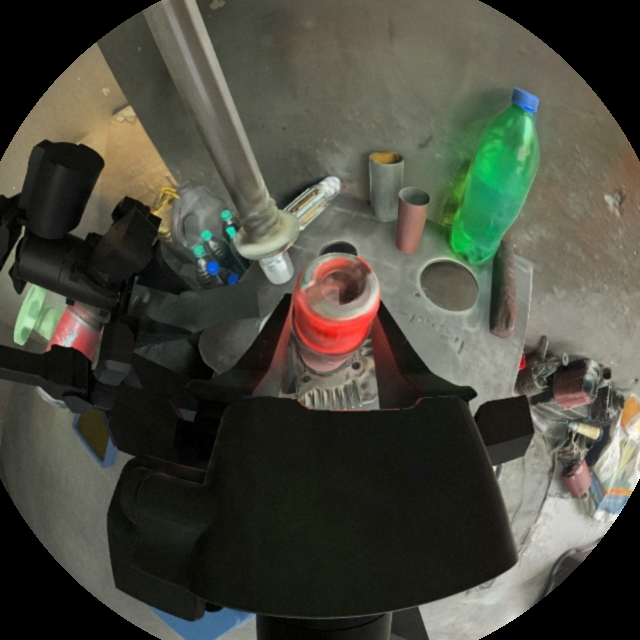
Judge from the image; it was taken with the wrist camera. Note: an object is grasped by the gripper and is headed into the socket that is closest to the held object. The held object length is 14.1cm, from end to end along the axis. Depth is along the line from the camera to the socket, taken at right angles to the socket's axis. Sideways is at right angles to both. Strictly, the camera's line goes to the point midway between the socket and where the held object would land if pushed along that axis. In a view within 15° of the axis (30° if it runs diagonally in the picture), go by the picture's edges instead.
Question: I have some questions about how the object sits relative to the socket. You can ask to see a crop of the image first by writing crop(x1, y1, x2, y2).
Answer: crop(210, 200, 440, 430)
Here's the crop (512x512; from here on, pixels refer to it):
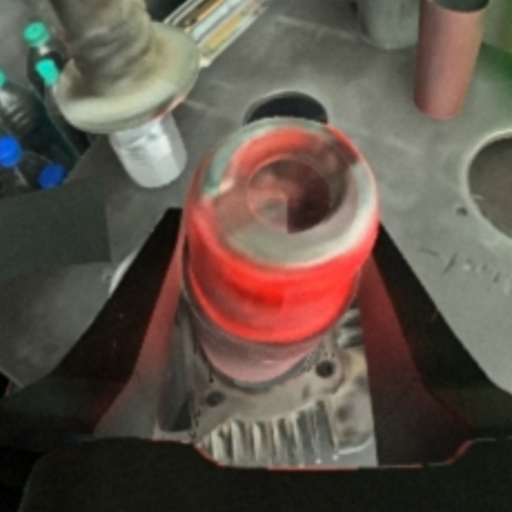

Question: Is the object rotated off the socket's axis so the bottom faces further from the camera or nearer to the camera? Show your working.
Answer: Bottom at [253, 328]
50 mm back along its center line: [261, 301]
If it were straight, that would be at [233, 280]
The difference has a component of 27.8 px nearer to the camera
At about 2.67 px/mm, that's 27.8 / 2.67 = 10.4 mm
Its top leans asin(10.4 / 50) = 12° that way, so its bottom points further from the camera
Answer: further

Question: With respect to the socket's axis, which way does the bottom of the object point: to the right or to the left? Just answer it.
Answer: left

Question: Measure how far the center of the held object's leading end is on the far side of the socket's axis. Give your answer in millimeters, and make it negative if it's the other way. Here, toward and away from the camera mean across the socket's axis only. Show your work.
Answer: Bottom at [253, 328], socket at [258, 336]
Gap along the axis ≈ 12.6 mm
Pushed straight in, it lands at [257, 337]
Its miss has a component of 0.7 px nearer to the camera
Scale that way ≈ 2.1 px/mm
Offset = 0.7 / 2.1 = 0.3 mm
Answer: -0.3
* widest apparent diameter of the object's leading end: 108 px
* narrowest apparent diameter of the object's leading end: 105 px
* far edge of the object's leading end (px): [234, 279]
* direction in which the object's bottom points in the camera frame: [-0.03, 0.29, 0.96]
